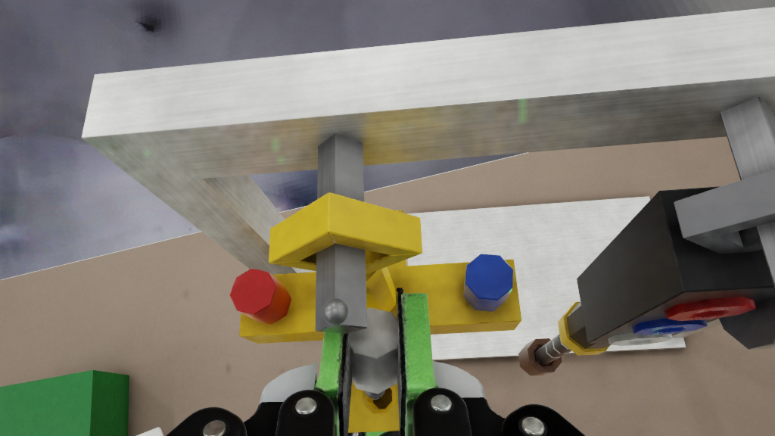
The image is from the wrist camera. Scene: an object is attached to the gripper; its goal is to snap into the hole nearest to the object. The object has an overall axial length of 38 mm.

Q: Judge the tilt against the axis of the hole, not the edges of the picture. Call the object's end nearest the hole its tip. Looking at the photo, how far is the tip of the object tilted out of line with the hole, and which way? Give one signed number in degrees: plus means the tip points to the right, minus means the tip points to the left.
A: -6°
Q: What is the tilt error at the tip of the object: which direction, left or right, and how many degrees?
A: Left, 6°
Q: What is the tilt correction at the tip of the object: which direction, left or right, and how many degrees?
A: Right, 6°
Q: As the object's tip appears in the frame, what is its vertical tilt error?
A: Tip tilted down
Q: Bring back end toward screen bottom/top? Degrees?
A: Toward screen bottom, 24°
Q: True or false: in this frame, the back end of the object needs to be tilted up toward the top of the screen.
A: False
